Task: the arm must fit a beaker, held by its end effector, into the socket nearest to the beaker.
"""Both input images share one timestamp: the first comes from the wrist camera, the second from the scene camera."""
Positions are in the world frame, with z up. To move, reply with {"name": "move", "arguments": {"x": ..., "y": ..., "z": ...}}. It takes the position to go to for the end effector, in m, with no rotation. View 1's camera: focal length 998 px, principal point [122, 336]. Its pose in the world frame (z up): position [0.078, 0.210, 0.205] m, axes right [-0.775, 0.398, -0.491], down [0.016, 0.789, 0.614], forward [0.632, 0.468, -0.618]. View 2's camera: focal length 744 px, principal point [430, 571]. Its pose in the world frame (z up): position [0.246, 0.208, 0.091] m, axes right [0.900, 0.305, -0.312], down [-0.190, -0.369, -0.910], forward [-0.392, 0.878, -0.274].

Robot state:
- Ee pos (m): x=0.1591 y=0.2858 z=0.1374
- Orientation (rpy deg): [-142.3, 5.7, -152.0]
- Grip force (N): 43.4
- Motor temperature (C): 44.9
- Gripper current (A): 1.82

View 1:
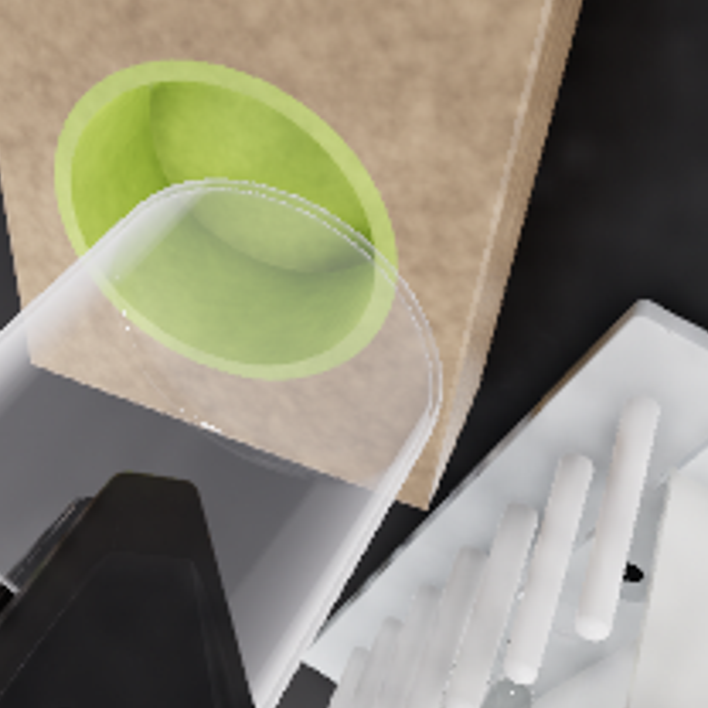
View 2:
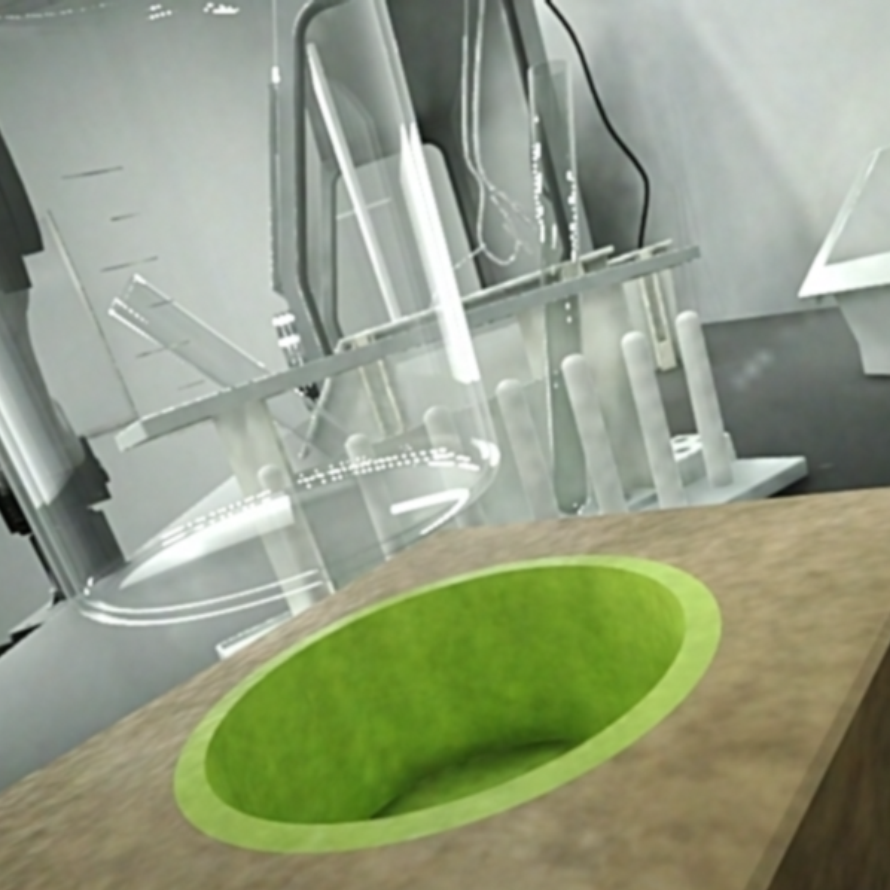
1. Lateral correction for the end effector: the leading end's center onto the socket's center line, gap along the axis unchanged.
{"name": "move", "arguments": {"x": 0.1801, "y": 0.2762, "z": 0.1374}}
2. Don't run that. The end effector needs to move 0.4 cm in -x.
{"name": "move", "arguments": {"x": 0.1551, "y": 0.2858, "z": 0.1374}}
